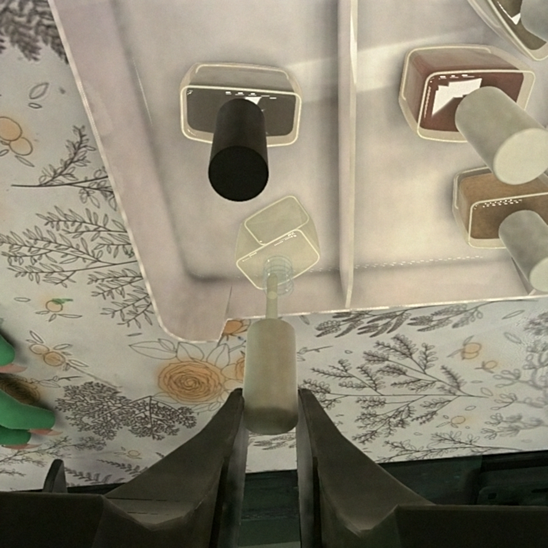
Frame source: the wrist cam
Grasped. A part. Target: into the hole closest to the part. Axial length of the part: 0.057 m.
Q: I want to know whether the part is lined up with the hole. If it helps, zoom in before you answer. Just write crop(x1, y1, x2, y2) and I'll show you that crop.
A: crop(220, 230, 350, 360)
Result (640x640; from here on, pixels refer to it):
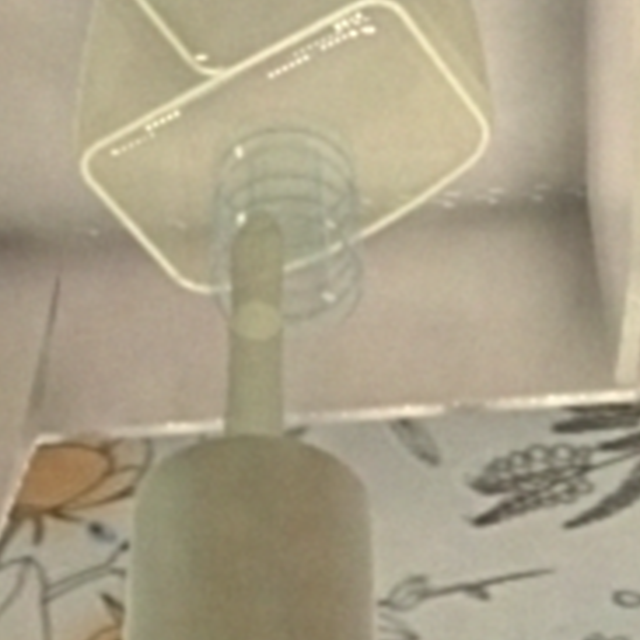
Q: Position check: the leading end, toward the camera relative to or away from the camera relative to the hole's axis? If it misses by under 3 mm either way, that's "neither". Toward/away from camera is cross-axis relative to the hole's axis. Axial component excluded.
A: Toward
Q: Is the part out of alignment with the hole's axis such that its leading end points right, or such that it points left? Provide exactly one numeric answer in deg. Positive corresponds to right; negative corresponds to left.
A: 1
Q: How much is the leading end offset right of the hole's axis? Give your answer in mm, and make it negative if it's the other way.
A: -2
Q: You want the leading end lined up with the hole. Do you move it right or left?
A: Right
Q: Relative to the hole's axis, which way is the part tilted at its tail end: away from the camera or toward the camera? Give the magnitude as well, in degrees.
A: Away, 4 degrees
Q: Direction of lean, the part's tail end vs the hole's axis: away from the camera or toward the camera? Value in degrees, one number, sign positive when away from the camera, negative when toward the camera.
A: 4
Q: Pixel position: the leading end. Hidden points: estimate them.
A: (258, 220)
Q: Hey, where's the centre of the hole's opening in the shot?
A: (287, 292)
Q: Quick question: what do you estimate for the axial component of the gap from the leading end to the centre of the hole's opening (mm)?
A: 0 mm
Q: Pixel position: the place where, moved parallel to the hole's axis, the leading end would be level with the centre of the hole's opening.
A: (257, 216)
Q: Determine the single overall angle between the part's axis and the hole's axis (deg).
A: 4 degrees
